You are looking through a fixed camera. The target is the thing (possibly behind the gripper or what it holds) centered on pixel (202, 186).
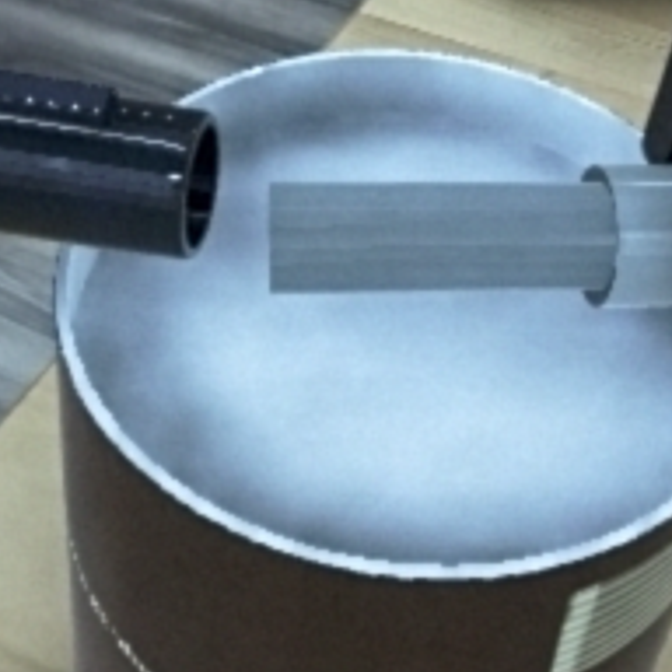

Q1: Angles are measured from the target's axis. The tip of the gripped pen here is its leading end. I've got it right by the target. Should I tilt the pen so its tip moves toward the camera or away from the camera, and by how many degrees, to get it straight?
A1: Tip away from the camera, 8°
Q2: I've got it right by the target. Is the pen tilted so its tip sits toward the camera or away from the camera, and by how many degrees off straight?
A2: Tip toward the camera, 8°
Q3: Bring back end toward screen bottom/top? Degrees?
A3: Toward screen bottom, 9°
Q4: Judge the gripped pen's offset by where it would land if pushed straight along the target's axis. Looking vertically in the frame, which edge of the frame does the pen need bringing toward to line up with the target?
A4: The top edge
